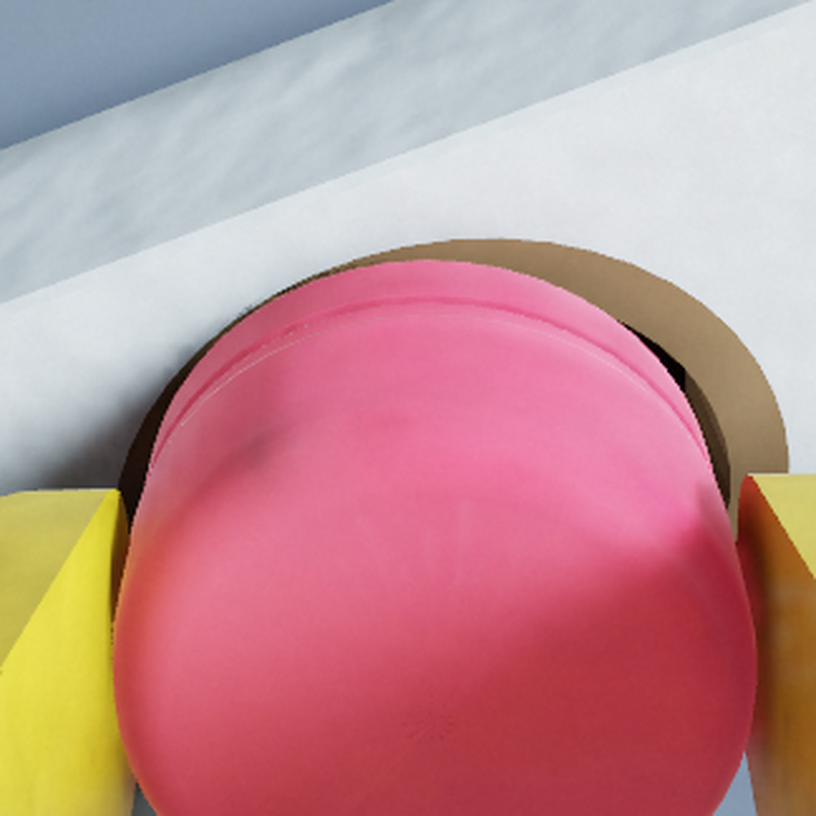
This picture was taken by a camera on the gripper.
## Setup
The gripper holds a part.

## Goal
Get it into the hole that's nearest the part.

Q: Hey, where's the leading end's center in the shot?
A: (428, 507)

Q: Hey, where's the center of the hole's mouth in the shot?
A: (456, 522)

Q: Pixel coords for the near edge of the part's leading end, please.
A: (381, 259)

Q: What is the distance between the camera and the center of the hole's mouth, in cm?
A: 11.3 cm

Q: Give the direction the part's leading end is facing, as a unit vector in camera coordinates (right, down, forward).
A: [0.02, -0.34, 0.94]

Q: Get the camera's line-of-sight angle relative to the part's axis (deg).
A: 35 degrees

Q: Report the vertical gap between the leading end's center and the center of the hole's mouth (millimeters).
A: 3 mm

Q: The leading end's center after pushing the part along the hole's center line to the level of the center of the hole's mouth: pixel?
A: (422, 472)

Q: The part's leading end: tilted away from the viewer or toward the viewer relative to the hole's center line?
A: away

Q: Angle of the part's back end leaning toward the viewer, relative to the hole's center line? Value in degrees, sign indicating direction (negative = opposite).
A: +8

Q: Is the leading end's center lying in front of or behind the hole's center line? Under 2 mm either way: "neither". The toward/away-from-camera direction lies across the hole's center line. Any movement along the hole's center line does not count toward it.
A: in front

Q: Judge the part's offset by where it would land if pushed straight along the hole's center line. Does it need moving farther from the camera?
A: Yes.

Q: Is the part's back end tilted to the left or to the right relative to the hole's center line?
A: left

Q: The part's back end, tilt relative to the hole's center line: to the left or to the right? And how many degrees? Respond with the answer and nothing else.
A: left, 6 degrees
